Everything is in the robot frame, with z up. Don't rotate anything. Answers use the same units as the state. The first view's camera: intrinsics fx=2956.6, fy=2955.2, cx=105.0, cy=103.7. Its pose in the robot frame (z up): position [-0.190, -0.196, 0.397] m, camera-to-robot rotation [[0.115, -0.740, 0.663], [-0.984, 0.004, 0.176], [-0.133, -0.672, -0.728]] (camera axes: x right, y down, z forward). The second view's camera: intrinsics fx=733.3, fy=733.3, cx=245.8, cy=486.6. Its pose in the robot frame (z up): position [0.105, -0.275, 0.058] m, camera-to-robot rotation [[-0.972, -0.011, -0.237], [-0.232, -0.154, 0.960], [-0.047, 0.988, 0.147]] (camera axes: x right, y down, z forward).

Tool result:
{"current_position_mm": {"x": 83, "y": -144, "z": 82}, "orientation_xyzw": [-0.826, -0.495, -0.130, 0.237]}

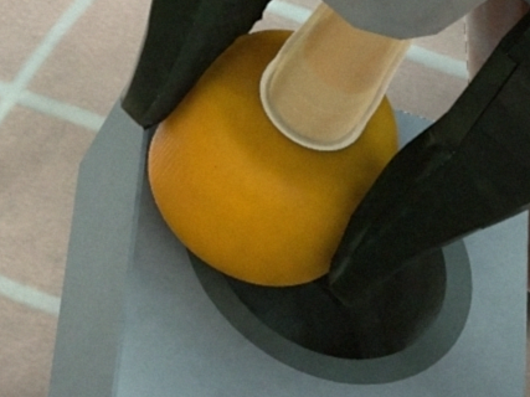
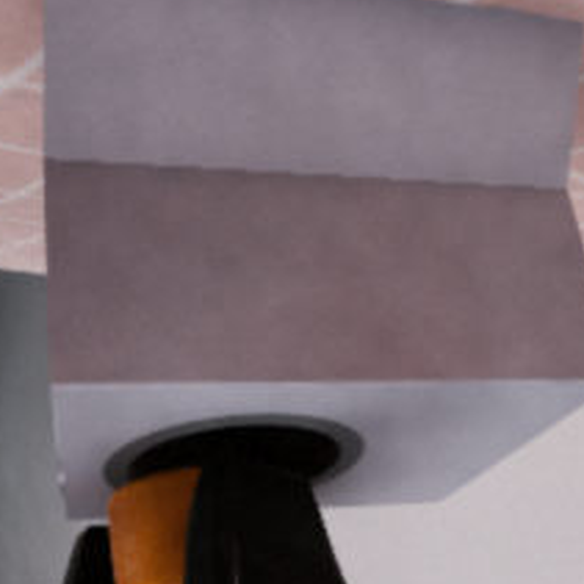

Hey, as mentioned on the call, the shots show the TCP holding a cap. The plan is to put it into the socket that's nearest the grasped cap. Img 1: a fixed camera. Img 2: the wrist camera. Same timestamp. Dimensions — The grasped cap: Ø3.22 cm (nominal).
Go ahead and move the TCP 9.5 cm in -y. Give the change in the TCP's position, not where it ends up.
{"x": 0, "y": -95, "z": 0}
